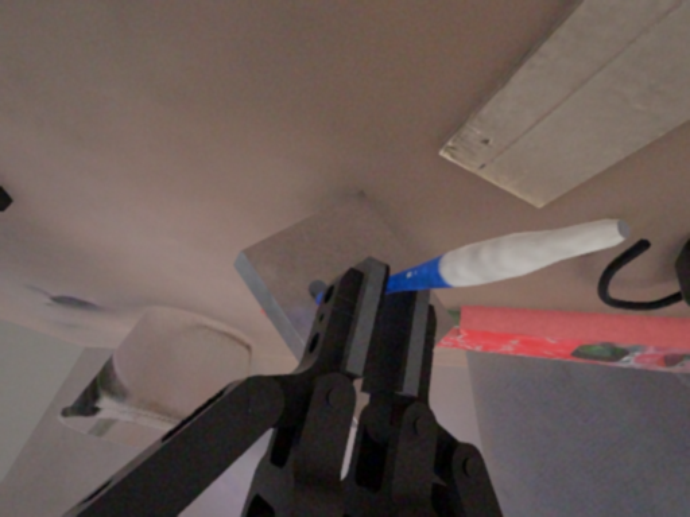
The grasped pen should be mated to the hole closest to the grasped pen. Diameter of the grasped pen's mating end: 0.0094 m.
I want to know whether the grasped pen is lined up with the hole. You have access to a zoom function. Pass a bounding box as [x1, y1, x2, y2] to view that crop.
[220, 220, 360, 360]
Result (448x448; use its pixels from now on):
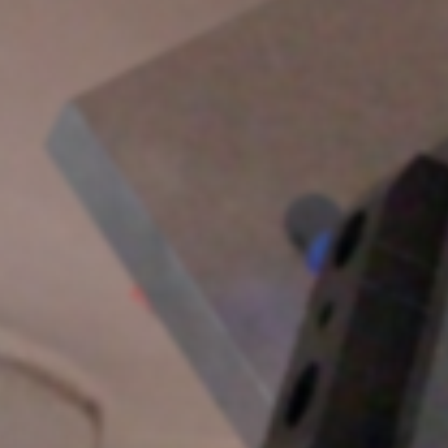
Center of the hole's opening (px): (316, 226)
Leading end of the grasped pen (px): (309, 263)
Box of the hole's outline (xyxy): [284, 194, 347, 258]
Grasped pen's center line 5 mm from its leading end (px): (318, 261)
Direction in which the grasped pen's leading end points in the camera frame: [-0.39, 0.18, 0.90]
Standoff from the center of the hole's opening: 3 mm
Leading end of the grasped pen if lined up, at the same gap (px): (323, 221)
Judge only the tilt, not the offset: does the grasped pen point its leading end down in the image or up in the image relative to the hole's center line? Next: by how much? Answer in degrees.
Hard to tell from this view: probably between 33 deg up and 3 deg up. I'd look again from closer, or from another side.
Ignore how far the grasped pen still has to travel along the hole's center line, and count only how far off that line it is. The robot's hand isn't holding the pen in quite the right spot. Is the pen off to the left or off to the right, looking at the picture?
It's off to the left.
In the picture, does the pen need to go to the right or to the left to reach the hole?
It needs to go to the right.
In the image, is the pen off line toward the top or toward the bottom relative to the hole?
Toward the bottom
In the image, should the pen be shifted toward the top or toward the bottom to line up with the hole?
Toward the top
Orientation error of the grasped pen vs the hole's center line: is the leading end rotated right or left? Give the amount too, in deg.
Hard to tell from this view: probably between 23 deg left and 8 deg right. I'd look again from closer, or from another side.
